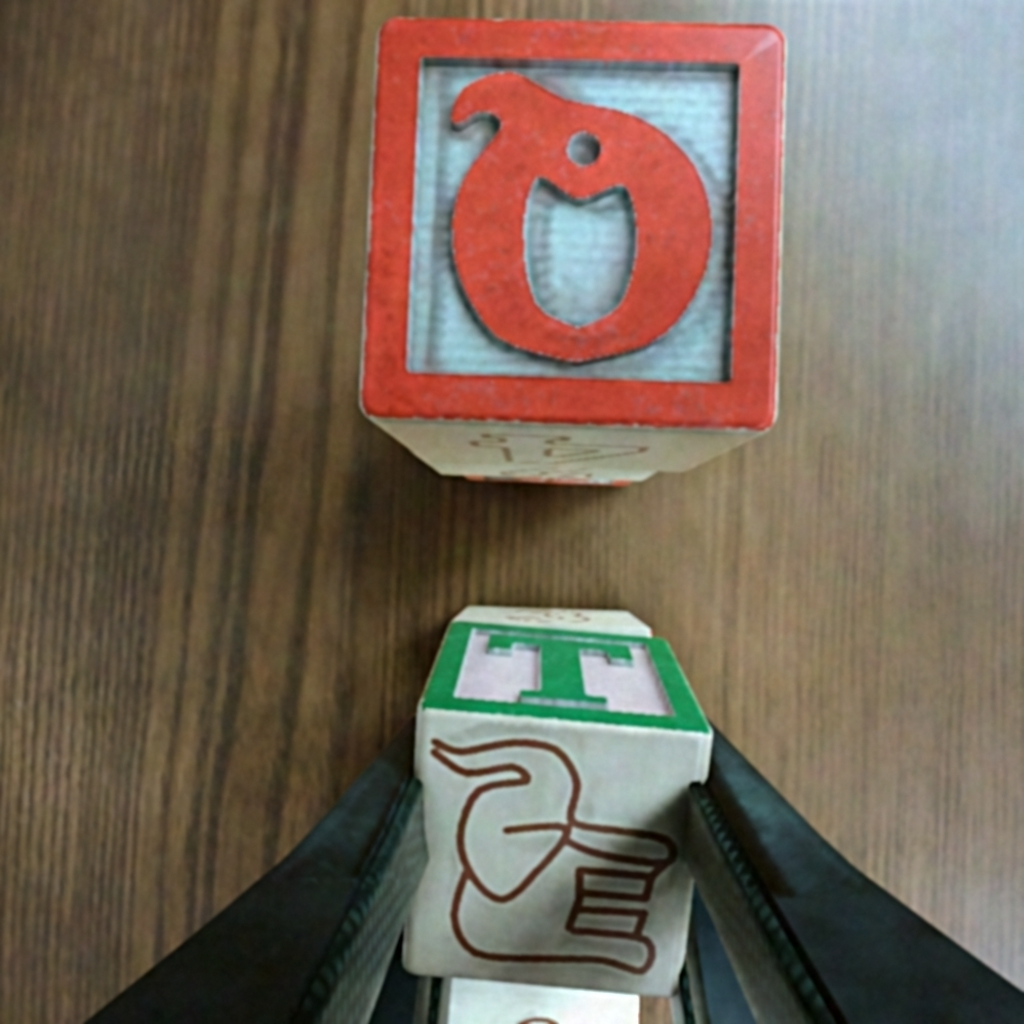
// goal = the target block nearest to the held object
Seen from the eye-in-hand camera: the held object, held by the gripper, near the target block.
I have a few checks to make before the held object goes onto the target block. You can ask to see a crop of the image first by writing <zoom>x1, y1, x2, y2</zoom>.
<zoom>380, 550, 770, 940</zoom>
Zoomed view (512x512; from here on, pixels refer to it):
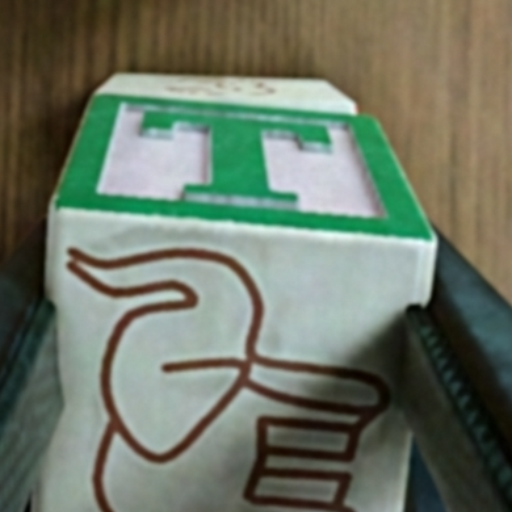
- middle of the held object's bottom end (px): (221, 237)
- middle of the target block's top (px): (219, 233)
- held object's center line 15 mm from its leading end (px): (223, 309)
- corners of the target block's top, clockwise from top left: (87, 94), (360, 103), (353, 375), (78, 363)
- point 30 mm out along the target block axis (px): (224, 320)
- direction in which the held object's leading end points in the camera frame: [0.03, -0.16, 0.99]

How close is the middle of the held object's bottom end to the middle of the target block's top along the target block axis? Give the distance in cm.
Hard to tell from nearly end-on: about 0.00 to 1.10 cm. A look from the side would help.
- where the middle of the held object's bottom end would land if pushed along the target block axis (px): (221, 225)
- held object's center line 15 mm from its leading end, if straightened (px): (224, 276)

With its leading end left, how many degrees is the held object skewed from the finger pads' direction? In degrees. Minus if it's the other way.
0

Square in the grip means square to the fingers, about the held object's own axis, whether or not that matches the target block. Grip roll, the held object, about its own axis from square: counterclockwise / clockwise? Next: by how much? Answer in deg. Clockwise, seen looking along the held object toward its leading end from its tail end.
6° clockwise

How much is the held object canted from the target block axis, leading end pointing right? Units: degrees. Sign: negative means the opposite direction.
0

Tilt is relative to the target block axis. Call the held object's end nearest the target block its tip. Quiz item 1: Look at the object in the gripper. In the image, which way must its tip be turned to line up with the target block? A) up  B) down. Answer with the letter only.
B

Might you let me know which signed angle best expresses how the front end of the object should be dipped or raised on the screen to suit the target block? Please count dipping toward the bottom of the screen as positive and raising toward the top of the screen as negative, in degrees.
+11°

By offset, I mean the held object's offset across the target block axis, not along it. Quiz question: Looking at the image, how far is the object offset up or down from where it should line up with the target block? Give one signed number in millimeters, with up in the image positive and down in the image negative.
+0.8 mm
